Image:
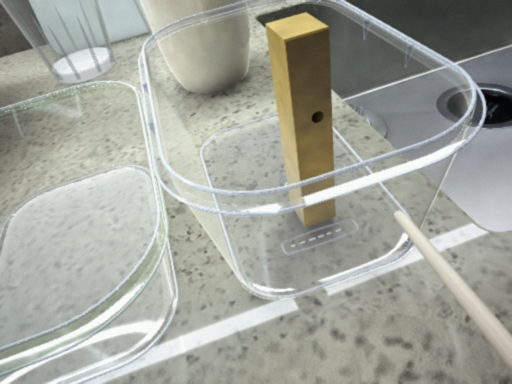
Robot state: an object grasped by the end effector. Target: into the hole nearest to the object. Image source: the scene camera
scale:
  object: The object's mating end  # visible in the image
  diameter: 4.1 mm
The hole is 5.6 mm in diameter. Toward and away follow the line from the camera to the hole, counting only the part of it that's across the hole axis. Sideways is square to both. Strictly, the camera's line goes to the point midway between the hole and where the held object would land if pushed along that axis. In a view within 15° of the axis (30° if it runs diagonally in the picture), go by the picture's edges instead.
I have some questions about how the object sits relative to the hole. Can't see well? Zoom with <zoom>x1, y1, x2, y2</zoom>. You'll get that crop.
<zoom>250, 40, 500, 290</zoom>
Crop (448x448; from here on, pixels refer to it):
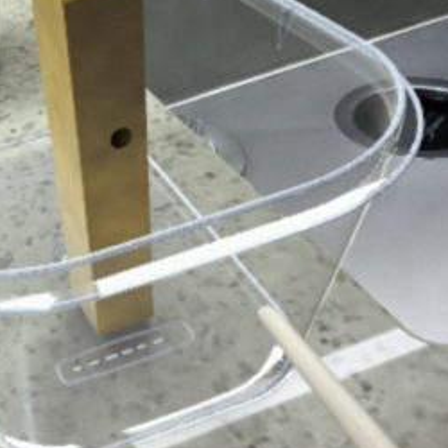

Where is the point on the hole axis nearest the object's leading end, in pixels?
(276, 303)

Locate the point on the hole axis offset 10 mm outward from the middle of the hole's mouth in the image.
(139, 157)

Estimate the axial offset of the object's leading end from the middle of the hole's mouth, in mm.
64

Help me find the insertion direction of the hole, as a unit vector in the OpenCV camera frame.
[-0.31, -0.60, 0.74]

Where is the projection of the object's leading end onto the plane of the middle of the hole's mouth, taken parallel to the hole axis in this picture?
(110, 141)

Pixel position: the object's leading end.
(262, 308)

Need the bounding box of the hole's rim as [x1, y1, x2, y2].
[110, 127, 131, 148]

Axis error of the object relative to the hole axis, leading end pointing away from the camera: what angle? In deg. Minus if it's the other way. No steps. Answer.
-2

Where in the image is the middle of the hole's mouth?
(121, 138)

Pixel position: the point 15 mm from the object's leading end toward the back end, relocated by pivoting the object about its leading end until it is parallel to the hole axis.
(316, 368)

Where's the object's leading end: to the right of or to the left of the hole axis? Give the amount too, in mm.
2 mm left

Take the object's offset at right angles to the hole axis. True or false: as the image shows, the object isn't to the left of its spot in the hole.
False

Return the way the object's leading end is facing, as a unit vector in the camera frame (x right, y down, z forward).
[-0.30, -0.64, 0.71]
